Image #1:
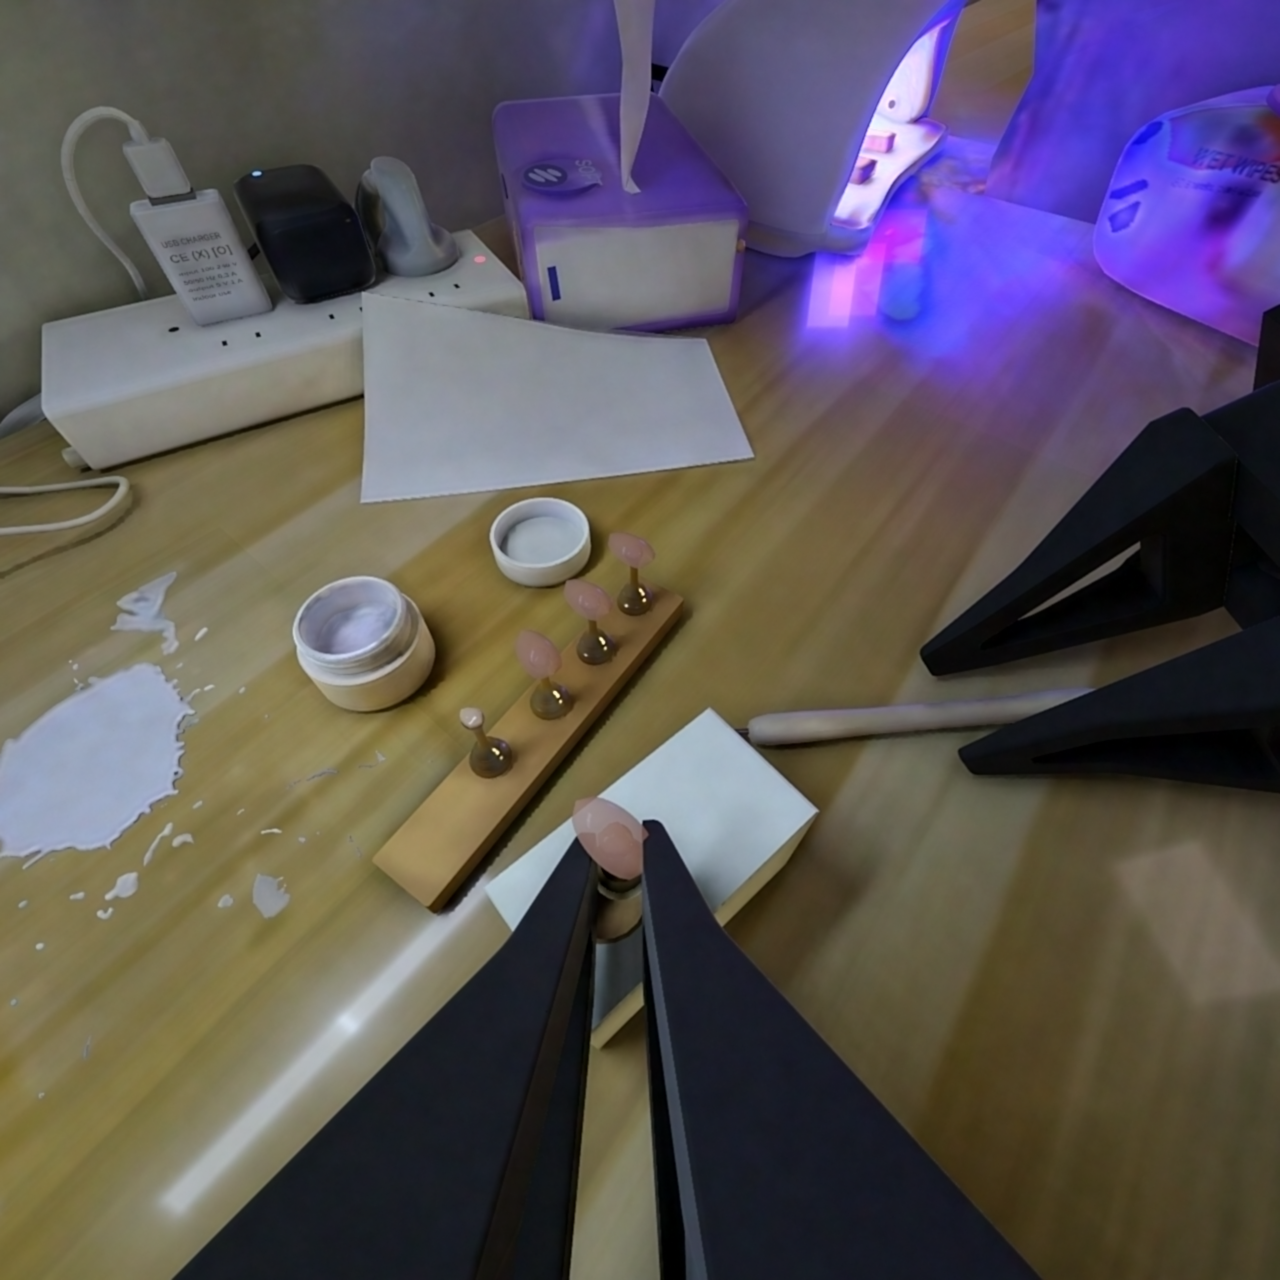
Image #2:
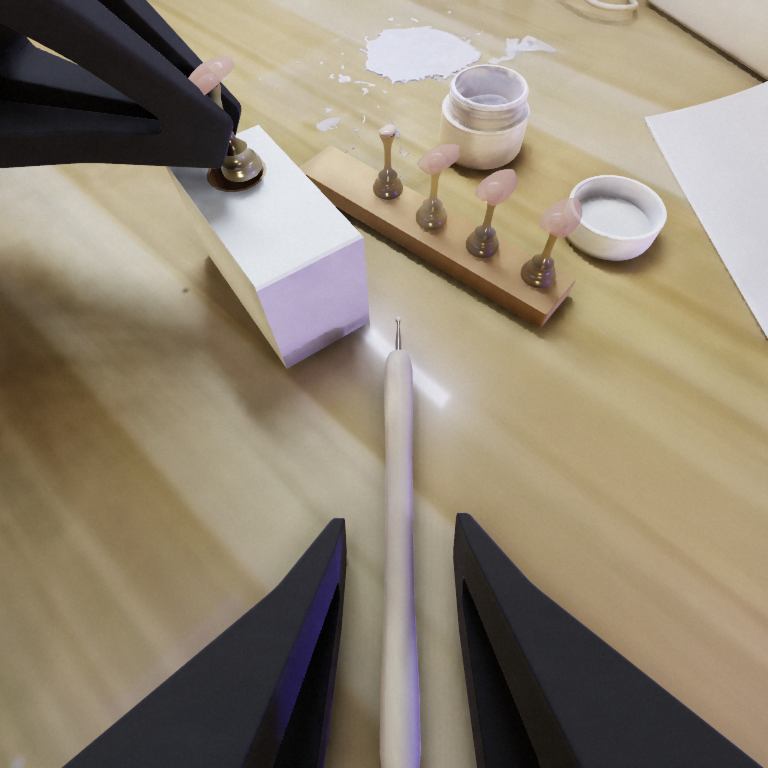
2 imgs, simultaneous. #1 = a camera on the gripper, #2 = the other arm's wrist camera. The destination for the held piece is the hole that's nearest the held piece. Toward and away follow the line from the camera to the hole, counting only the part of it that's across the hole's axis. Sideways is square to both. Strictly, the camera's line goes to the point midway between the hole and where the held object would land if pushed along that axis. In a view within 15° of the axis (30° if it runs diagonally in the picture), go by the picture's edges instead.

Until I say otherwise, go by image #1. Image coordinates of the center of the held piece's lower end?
(621, 868)
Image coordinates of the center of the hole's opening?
(605, 893)
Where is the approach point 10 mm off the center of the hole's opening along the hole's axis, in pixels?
(602, 878)
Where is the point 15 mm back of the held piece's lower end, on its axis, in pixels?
(618, 851)
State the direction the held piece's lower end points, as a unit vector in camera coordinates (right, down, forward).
[0.01, 0.51, 0.86]
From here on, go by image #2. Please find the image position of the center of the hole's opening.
(236, 171)
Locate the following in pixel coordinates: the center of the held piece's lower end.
(243, 169)
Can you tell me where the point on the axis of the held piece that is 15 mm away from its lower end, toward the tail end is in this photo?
(221, 116)
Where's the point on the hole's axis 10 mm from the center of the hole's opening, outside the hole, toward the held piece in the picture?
(225, 139)
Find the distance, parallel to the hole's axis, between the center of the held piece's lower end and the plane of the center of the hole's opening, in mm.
3.1 mm
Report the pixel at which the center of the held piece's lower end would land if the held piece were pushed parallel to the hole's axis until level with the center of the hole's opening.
(246, 179)
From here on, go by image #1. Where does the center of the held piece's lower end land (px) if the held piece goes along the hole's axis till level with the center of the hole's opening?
(621, 872)
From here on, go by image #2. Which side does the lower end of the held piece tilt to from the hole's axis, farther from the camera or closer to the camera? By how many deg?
2.6 degrees closer
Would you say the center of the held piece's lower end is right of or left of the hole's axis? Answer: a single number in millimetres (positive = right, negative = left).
+2.0
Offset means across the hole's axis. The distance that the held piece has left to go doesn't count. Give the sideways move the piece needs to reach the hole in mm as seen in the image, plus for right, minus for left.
-2.0 mm
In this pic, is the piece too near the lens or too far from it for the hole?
Too near
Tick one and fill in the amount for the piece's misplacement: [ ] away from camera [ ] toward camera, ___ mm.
Toward camera, 4.3 mm
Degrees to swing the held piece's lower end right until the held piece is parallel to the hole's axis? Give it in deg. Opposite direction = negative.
-4.7
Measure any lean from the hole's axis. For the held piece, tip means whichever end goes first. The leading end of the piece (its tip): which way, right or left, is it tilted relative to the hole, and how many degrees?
Right, 4.7°
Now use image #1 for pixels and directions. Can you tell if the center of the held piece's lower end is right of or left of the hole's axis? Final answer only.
Right
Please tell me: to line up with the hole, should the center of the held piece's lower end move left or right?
Left
